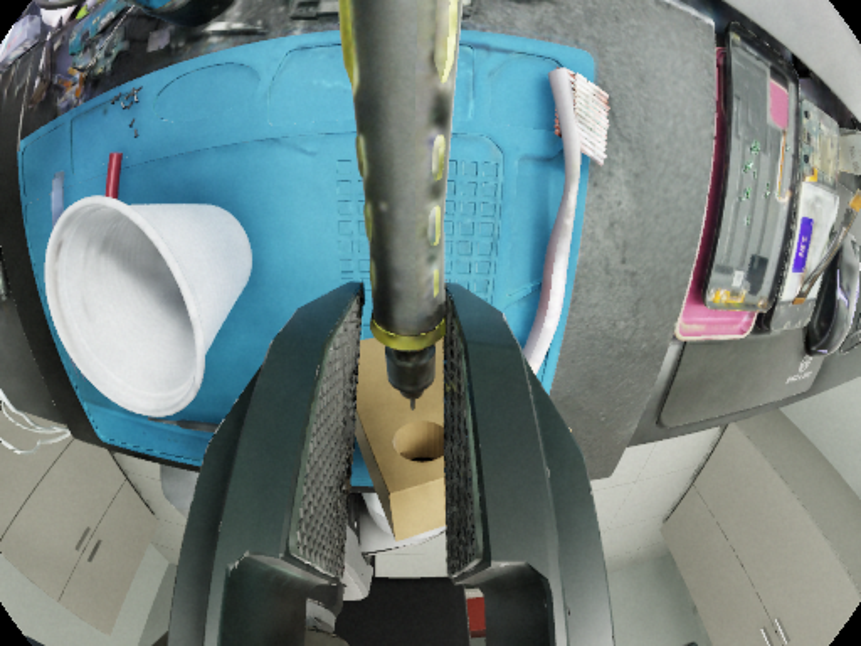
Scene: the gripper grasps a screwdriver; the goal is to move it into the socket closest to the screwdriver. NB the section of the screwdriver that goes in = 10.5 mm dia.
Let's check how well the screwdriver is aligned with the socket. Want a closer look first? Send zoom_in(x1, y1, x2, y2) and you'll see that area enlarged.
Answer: zoom_in(280, 240, 550, 510)
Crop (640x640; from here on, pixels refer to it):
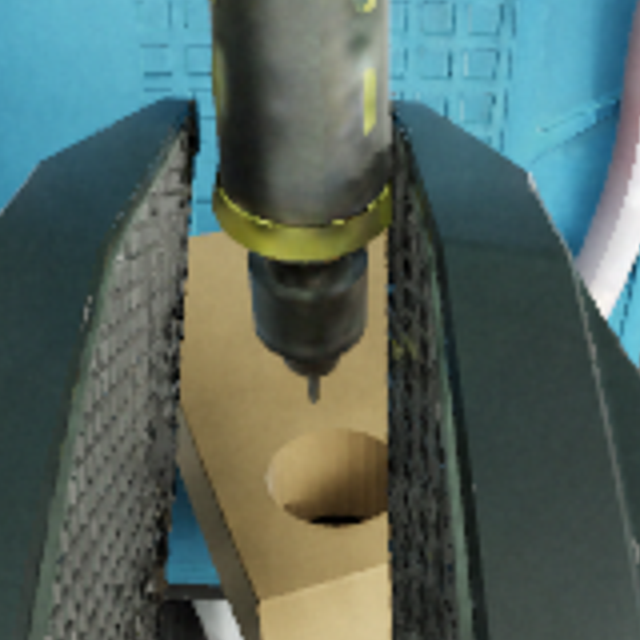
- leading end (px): (314, 401)
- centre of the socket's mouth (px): (336, 475)
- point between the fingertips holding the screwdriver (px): (309, 118)
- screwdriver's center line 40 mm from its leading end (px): (300, 63)
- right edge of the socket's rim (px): (406, 472)
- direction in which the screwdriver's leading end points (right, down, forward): [-0.01, 0.77, 0.64]
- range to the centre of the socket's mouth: 9.5 cm
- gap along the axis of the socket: 10.4 mm
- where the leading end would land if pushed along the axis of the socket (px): (316, 471)
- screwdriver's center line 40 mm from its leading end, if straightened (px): (304, 16)
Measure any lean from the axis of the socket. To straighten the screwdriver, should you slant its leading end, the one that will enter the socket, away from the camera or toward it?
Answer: toward
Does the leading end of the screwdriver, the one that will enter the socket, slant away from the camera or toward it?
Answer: away
